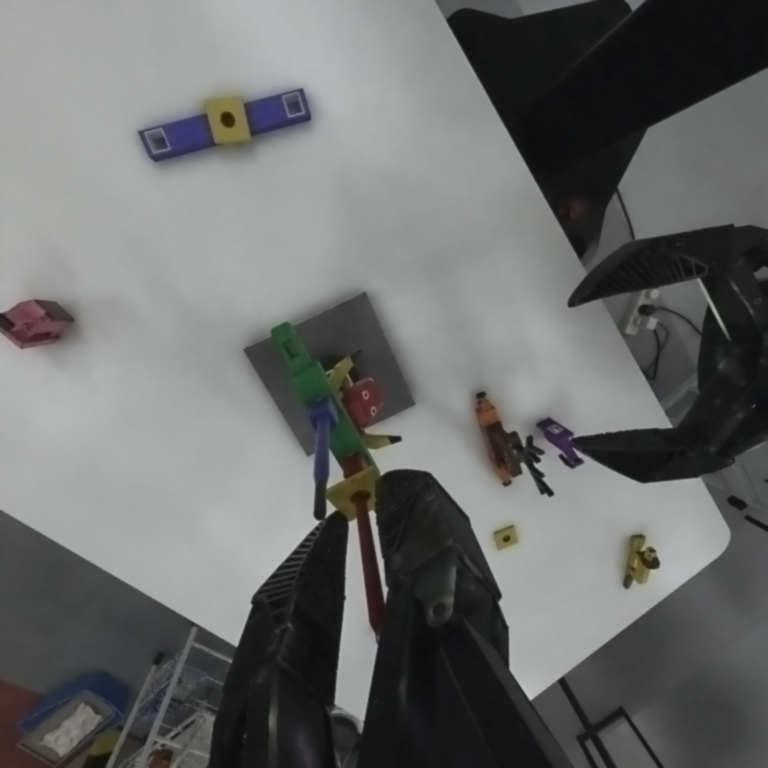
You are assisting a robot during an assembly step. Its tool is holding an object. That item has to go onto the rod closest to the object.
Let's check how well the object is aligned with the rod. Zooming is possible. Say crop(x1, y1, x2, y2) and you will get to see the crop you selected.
crop(290, 420, 420, 550)
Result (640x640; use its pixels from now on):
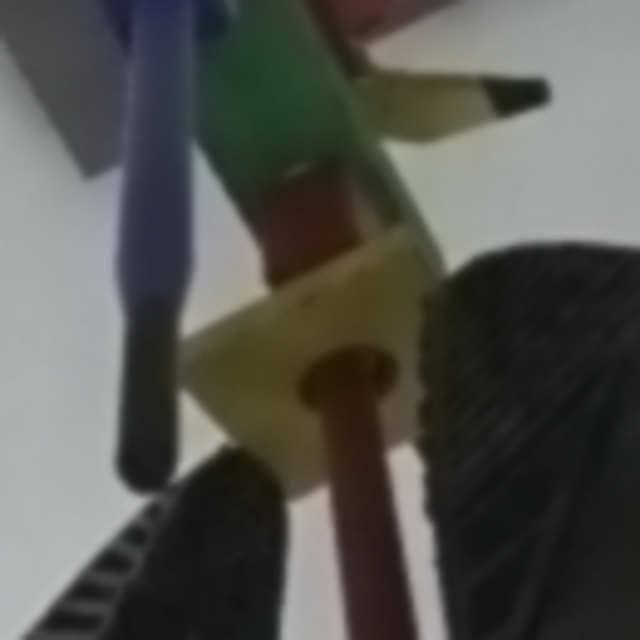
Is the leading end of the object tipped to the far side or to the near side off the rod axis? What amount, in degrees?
Near side, 16°
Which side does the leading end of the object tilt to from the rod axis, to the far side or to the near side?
Near side
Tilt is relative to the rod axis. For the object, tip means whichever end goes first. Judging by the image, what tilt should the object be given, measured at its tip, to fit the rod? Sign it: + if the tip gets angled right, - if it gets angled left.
5°
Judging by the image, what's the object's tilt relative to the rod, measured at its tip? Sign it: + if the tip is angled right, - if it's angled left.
-5°
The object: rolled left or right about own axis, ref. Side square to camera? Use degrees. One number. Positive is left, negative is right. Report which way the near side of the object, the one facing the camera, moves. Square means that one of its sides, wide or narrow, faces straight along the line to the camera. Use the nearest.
16
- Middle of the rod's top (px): (331, 295)
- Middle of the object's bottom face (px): (342, 356)
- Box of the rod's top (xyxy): [258, 229, 402, 359]
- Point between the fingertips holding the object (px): (350, 368)
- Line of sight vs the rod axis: 32°
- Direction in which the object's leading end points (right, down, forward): [-0.27, -0.52, 0.81]
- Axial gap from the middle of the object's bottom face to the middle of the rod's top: 11.6 mm
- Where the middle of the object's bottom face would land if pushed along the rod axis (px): (333, 296)
